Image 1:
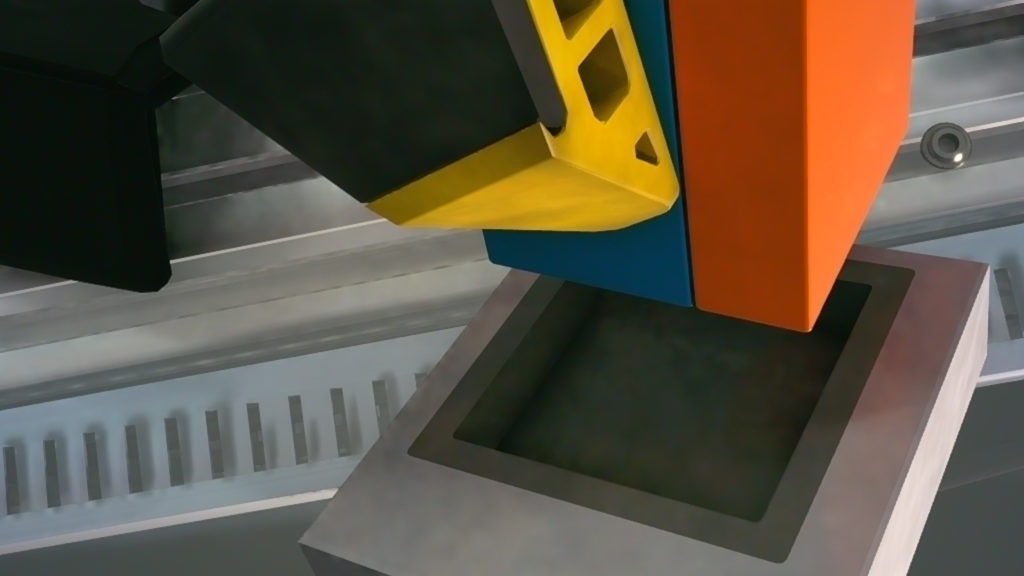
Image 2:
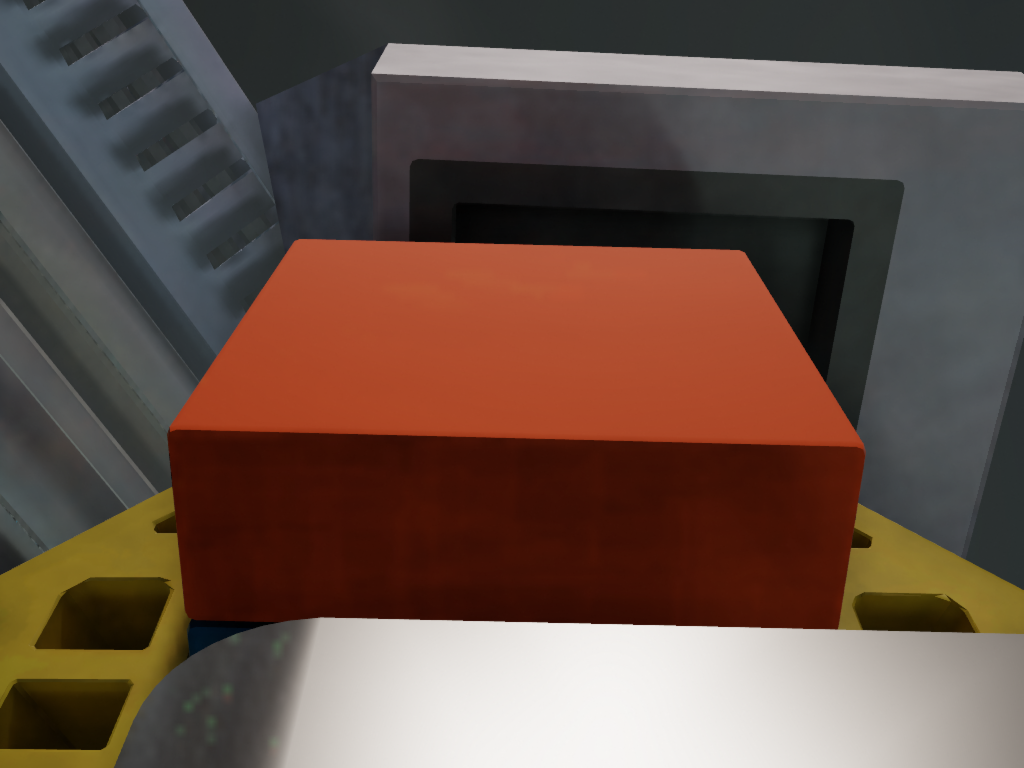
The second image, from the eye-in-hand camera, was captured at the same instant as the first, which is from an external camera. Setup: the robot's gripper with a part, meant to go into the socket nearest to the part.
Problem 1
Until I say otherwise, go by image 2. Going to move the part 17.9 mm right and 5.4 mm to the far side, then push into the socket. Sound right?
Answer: Not yet. Tilt the part's back end 4° to the far side, pivoting on its leading end. Then make that move, and slide it straight in.
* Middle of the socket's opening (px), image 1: x=664, y=360
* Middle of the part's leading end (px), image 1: x=703, y=195
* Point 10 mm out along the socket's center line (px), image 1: x=656, y=318
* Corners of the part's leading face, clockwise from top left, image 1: x=623, y=90, x=909, y=129, x=810, y=335, x=487, y=264
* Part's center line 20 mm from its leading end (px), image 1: x=695, y=96
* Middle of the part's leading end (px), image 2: x=514, y=446
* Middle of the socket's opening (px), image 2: x=636, y=391
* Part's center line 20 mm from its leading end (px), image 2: x=512, y=521
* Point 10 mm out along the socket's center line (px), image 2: x=642, y=422
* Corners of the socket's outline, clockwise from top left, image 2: x=452, y=202, x=855, y=219, x=794, y=553, x=445, y=539
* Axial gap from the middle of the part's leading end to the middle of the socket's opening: 23.2 mm
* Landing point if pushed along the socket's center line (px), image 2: x=515, y=370
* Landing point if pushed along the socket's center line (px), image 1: x=718, y=296

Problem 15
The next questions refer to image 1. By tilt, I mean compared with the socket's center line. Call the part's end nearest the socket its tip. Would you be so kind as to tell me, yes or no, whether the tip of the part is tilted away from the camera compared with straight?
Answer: Yes

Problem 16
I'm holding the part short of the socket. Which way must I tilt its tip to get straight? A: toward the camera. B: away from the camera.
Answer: A
